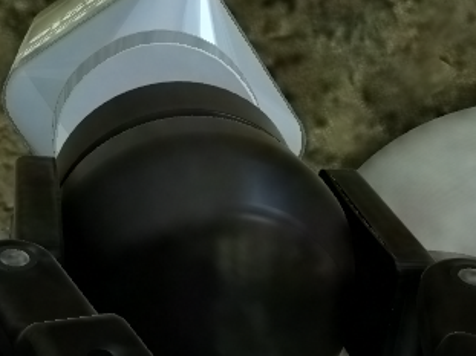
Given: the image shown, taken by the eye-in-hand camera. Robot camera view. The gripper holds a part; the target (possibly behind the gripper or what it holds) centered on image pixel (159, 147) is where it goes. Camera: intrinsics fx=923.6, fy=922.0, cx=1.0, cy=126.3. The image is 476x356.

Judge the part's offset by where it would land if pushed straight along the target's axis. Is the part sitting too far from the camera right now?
Yes

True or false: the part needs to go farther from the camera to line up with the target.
False

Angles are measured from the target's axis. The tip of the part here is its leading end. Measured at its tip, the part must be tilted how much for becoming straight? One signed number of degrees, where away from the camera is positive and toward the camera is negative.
+14°

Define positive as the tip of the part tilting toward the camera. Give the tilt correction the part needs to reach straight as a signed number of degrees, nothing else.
-14
